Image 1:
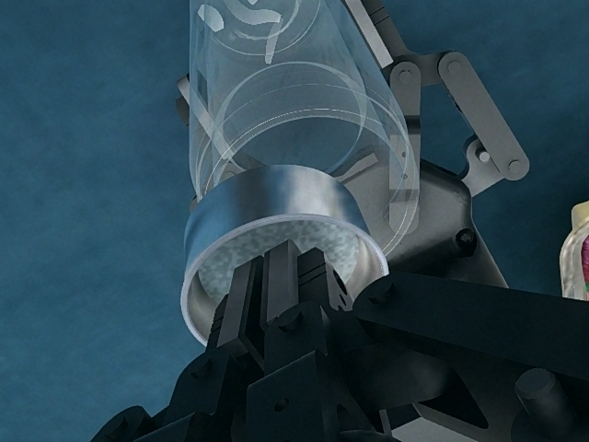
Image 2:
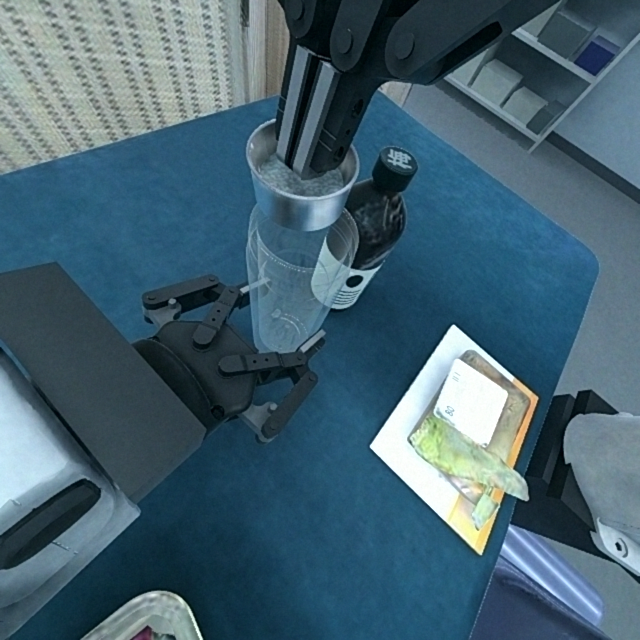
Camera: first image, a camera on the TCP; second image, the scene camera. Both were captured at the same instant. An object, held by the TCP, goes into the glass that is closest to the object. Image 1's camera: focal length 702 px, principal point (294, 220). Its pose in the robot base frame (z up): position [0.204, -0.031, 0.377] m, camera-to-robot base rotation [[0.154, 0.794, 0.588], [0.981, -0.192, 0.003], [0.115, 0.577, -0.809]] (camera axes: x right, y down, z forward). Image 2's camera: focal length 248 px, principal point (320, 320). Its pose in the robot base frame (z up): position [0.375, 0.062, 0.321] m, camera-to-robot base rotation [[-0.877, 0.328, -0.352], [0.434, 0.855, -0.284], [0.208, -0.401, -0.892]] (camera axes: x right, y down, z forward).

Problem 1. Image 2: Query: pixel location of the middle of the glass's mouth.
(306, 226)

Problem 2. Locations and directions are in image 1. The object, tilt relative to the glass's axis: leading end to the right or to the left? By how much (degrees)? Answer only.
Left, 2.2°

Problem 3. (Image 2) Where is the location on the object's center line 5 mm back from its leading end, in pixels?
(301, 186)

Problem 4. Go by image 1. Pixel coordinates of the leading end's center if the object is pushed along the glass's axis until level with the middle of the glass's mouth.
(270, 213)

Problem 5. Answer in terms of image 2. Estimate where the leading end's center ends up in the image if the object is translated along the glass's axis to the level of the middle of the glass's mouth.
(298, 211)

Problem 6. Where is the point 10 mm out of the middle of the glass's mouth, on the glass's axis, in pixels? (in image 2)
(309, 212)

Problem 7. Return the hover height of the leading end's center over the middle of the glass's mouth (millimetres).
11.3 mm

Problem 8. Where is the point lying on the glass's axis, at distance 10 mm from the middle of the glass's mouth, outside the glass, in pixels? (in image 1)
(317, 226)

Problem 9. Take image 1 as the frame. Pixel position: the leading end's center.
(274, 237)

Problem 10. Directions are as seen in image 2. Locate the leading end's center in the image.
(301, 194)

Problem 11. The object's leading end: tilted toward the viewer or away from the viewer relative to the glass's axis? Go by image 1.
Toward

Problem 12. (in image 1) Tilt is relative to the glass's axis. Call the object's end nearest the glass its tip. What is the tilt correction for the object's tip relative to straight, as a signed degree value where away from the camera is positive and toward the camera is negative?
+5.1°

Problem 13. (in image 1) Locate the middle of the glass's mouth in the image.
(312, 205)

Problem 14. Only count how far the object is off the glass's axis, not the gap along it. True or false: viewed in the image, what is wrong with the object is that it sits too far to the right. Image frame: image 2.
False

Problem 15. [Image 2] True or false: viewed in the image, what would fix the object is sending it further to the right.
True
